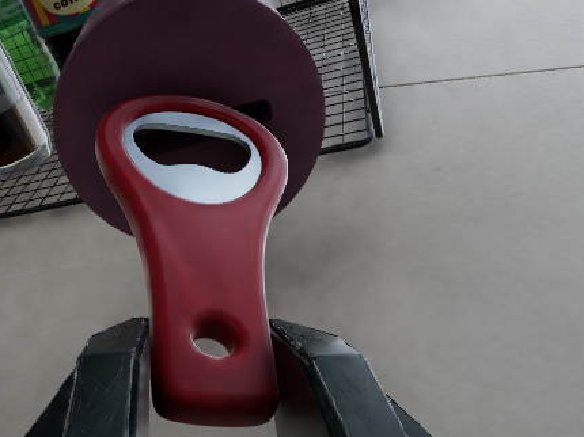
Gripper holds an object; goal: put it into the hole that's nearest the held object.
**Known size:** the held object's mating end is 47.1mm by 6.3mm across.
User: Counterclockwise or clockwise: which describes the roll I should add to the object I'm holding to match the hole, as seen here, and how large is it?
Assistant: Counterclockwise, 27°.
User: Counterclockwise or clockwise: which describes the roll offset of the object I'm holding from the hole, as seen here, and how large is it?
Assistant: Clockwise, 27°.
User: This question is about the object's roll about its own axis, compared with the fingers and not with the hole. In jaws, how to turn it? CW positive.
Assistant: -11°
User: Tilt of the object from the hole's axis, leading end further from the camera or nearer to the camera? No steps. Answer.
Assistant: Nearer
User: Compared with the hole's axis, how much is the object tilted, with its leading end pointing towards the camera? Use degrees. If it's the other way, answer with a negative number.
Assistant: 11
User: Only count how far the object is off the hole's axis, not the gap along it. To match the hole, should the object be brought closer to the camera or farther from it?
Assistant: Farther
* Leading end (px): (188, 102)
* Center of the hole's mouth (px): (189, 133)
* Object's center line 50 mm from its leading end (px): (199, 220)
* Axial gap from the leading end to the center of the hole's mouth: 3.2 mm
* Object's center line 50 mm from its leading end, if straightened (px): (197, 182)
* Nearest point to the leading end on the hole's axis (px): (189, 137)
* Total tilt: 11 degrees
